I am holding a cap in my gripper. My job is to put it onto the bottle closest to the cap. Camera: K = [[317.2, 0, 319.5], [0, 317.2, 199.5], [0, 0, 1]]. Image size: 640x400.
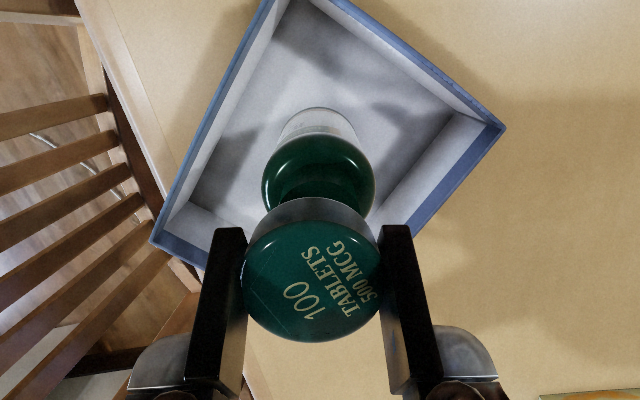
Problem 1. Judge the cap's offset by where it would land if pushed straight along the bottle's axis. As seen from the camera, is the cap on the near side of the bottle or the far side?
far
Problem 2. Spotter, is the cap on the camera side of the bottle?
No
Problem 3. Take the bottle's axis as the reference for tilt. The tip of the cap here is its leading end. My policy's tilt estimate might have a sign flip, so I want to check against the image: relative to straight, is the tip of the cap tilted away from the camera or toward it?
The tip is tilted away from the camera.
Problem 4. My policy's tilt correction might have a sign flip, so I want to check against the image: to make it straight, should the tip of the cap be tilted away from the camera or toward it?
The tip should be tilted toward the camera.
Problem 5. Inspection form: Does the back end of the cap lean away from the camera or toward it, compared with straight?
The back end leans 2° toward the camera.
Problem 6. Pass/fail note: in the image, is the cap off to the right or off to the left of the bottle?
Off to the left
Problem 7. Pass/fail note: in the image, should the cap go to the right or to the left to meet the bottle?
To the right
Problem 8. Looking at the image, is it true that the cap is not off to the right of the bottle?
Yes
